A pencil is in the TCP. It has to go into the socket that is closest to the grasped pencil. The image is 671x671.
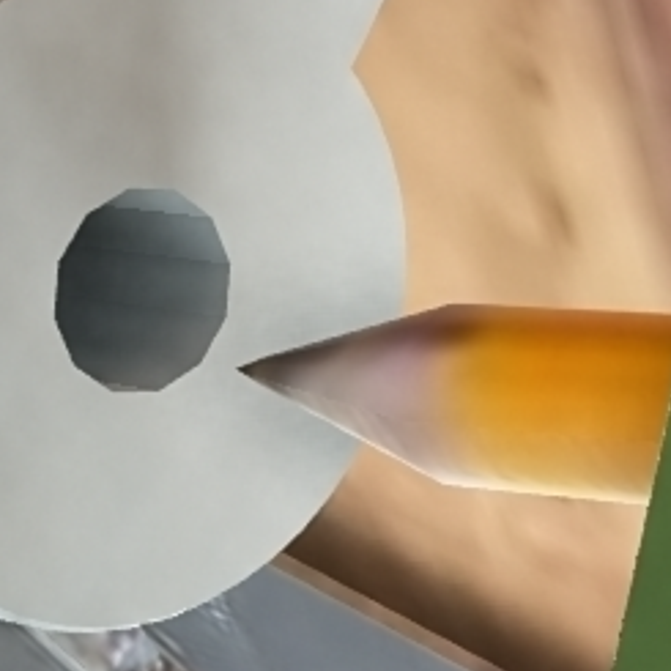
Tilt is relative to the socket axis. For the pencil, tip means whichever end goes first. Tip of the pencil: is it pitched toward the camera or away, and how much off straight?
Toward, 2°

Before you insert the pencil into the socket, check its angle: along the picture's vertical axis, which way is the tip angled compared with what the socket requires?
Down

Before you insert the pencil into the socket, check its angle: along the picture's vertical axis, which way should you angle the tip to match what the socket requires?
Up

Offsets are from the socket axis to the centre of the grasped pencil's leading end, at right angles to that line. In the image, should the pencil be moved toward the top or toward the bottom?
Top

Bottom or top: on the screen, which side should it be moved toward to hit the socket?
top

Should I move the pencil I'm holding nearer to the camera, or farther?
I should move it nearer.

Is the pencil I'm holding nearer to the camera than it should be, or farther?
It's farther than it should be.

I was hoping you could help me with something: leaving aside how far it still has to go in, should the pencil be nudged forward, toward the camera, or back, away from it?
forward
